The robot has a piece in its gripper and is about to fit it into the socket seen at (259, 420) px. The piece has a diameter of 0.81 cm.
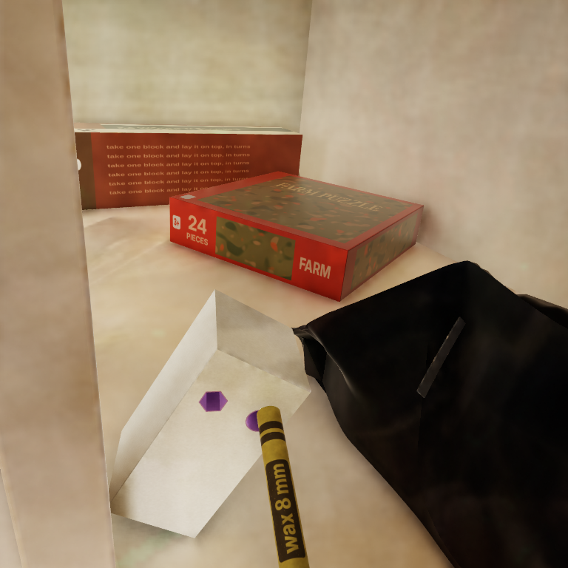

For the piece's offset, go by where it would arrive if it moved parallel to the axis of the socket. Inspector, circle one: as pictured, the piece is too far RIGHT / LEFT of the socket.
Right
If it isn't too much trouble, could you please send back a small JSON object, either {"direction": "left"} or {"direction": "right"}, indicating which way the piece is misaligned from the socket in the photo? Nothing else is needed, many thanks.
{"direction": "right"}
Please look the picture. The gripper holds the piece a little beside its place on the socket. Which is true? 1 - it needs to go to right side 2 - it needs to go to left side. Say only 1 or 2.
2
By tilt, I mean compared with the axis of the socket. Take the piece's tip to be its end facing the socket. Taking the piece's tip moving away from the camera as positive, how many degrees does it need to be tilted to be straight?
15.3°
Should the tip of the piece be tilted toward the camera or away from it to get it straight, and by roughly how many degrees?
Away from the camera, 15.3°
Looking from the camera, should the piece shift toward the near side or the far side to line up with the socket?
Far side
